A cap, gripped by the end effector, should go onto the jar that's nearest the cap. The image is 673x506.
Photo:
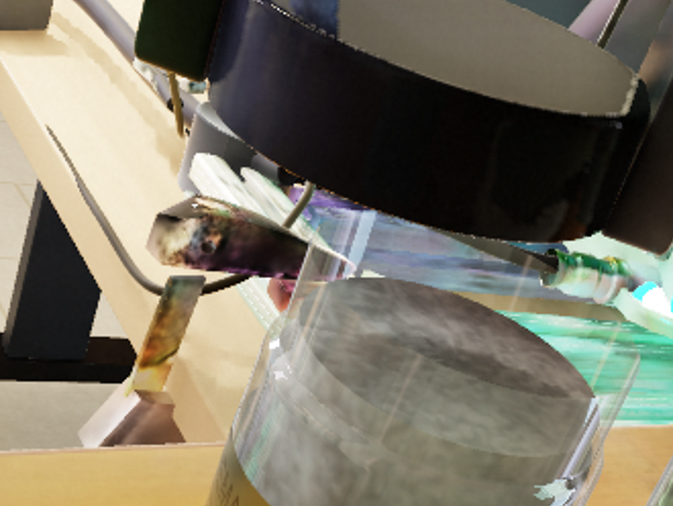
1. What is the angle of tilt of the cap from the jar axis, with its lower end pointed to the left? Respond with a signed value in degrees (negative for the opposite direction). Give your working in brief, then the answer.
Lower end at (417,143)
10 mm back along its center line: (445,53)
If it were straight, that would be at (450,55)
The difference has a component of 5.7 px to the left
At about 9.85 px/mm, that's 5.7 / 9.85 = 0.6 mm
Its back end leans asin(0.6 / 10) = 3° that way, so its lower end points to the right
Final answer: -3
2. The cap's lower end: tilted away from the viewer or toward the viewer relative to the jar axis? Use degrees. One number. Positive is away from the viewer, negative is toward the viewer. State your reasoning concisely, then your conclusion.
If it were straight, the cap would be seen about 73° from end-on
It's seen about 72° from end-on
Its back end leans 73 - 72 = 1° toward the viewer, so its lower end points away from the viewer
Final answer: 1
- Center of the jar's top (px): (454,359)
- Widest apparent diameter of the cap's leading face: 428 px
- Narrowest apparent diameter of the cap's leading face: 136 px
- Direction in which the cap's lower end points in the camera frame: [-0.32, 0.83, 0.46]
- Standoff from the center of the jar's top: 21.8 mm
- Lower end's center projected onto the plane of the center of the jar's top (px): (353,316)
